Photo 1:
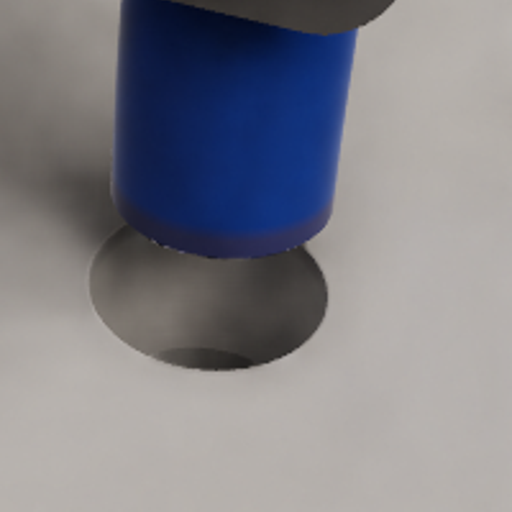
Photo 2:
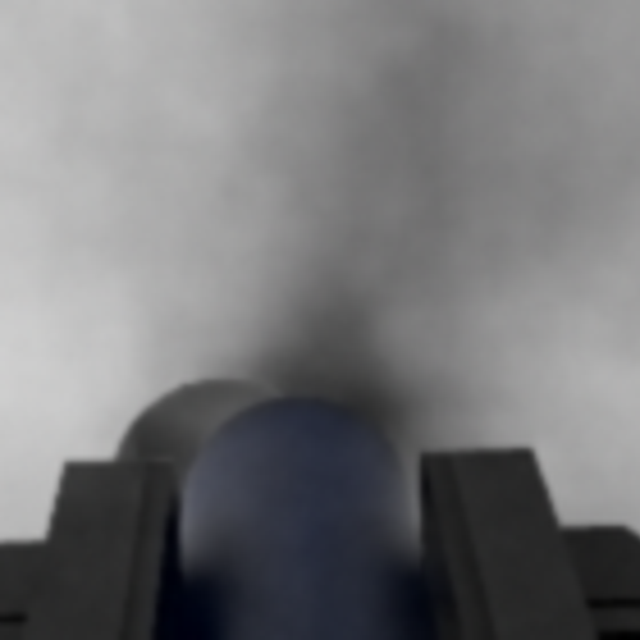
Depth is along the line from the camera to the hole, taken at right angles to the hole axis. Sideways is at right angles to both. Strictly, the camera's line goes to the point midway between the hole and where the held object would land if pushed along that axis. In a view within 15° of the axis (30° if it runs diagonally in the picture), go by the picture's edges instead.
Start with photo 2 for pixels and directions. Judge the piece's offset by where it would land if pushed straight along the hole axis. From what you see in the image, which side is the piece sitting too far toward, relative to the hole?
The right

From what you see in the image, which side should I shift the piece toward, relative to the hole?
The left

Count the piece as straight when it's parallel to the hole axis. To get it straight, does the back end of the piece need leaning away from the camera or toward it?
Away from the camera

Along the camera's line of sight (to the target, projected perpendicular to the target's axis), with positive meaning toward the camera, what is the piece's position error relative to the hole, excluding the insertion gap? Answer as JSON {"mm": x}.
{"mm": 1}

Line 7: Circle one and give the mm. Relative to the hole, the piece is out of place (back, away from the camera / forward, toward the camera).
Forward, toward the camera, 1 mm

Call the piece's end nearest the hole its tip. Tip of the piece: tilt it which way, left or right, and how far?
3.9° to the right
